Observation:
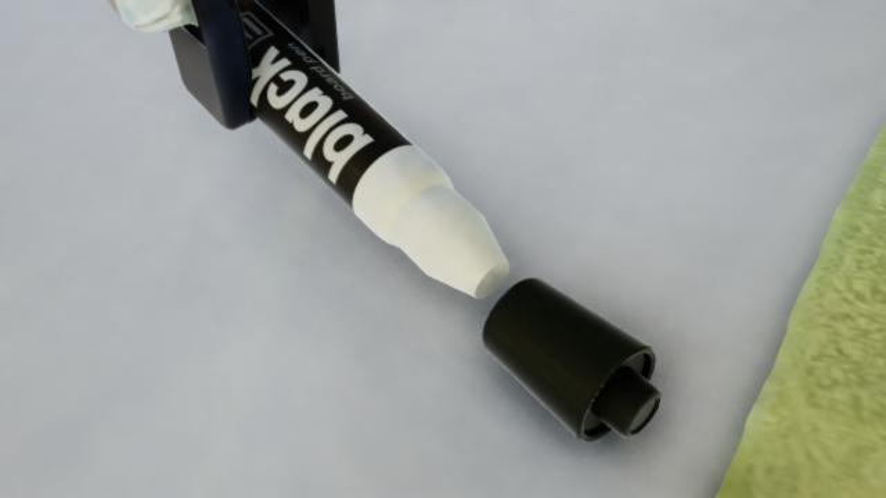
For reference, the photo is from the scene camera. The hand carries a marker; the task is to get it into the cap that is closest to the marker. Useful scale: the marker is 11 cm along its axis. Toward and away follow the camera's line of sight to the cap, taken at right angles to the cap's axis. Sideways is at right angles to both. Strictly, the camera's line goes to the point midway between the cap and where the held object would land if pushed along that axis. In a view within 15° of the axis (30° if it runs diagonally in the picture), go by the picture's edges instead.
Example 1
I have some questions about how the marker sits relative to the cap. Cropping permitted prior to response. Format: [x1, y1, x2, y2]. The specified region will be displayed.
[240, 140, 590, 490]
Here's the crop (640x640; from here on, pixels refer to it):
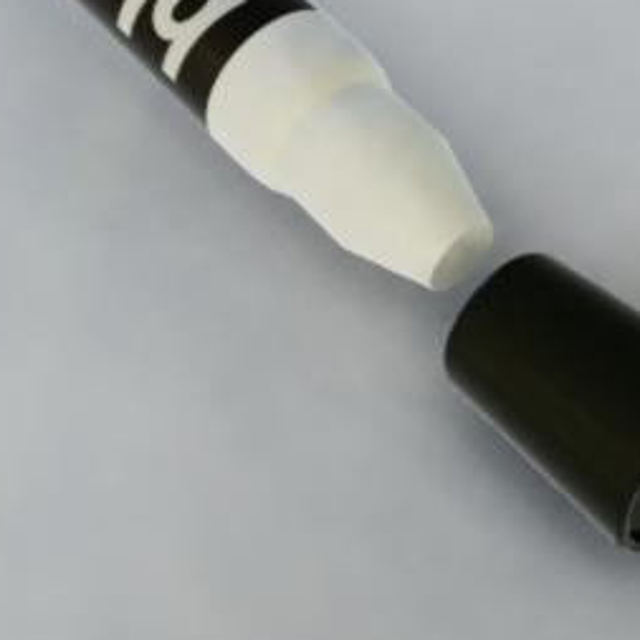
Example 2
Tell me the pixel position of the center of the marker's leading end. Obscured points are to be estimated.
[462, 258]
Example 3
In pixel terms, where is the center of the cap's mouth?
[503, 321]
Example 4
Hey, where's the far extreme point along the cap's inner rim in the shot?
[531, 342]
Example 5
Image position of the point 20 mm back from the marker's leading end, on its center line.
[327, 130]
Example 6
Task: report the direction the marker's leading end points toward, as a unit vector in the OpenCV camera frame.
[0.64, 0.62, -0.45]
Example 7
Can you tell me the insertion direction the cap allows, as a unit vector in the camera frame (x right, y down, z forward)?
[0.66, 0.50, -0.56]
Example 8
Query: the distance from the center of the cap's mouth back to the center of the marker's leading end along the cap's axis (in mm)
6
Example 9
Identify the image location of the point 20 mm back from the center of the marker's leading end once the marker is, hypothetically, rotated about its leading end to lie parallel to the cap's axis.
[325, 154]
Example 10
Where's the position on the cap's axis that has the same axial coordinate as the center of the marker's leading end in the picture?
[461, 289]
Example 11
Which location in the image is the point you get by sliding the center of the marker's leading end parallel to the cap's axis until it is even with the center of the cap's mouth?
[505, 290]
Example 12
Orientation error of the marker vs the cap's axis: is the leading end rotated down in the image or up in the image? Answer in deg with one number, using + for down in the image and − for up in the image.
+6
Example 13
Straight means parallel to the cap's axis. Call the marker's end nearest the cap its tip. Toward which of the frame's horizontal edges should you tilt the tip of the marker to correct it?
Toward the top edge
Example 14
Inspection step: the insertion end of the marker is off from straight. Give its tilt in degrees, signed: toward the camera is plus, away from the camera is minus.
-7°
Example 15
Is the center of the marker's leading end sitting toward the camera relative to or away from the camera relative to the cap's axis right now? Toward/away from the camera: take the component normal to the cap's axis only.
toward
